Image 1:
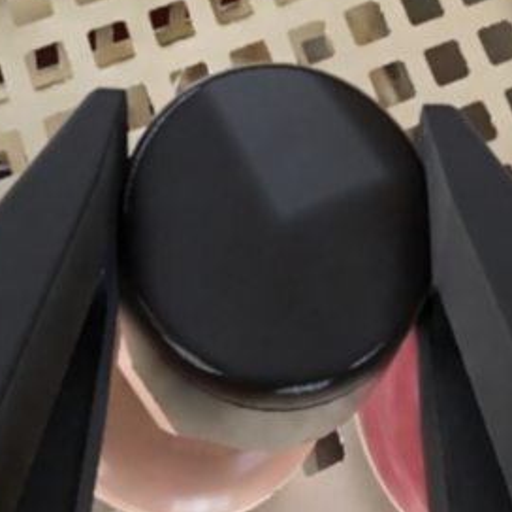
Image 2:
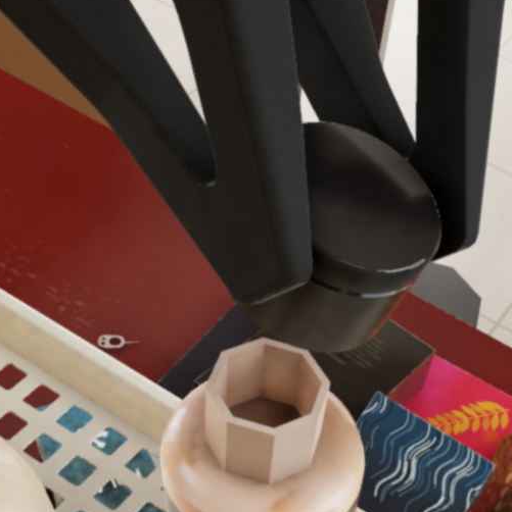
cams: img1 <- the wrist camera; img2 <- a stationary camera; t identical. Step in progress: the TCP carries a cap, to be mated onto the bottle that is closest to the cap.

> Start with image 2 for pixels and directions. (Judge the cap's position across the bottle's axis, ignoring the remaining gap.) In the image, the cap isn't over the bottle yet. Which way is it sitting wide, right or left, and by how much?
Right, 4.0 mm

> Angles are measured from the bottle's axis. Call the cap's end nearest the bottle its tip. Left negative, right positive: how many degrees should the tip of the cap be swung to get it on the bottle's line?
16.1°

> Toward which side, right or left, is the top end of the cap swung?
right

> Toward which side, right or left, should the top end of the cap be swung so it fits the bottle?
left

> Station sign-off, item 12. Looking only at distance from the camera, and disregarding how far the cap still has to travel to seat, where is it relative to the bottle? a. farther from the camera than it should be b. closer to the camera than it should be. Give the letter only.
b

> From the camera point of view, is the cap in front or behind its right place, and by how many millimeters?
In front, 1.8 mm

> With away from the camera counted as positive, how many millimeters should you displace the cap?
1.8 mm

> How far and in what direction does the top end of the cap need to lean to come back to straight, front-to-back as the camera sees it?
4.4° away from the camera

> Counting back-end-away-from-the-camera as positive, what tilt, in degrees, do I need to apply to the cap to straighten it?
4.4 degrees
